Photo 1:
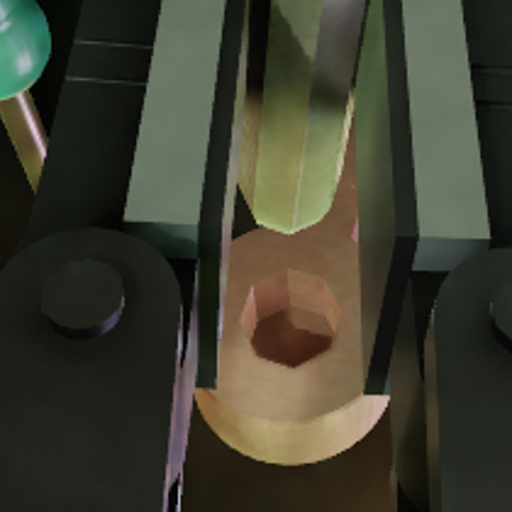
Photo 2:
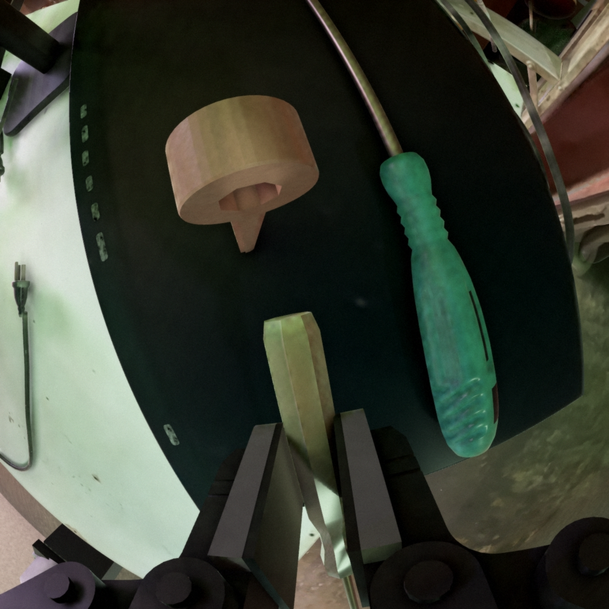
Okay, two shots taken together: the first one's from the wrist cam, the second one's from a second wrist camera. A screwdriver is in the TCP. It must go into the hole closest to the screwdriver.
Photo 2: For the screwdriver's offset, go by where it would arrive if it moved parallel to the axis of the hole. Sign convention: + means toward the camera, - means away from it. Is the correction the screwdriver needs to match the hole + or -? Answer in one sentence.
The correction is +.

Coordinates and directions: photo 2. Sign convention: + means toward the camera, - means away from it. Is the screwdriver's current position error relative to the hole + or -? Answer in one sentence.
The error is -.

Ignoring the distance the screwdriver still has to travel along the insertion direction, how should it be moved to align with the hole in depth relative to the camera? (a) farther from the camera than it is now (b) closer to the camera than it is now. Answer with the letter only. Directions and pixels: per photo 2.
b

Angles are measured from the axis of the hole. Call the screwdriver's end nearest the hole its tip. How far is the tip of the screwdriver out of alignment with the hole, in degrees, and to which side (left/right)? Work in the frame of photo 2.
6 degrees, right

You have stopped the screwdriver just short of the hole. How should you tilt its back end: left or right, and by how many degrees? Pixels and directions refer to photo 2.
Right, 6°

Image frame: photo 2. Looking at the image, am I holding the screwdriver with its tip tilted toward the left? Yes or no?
No
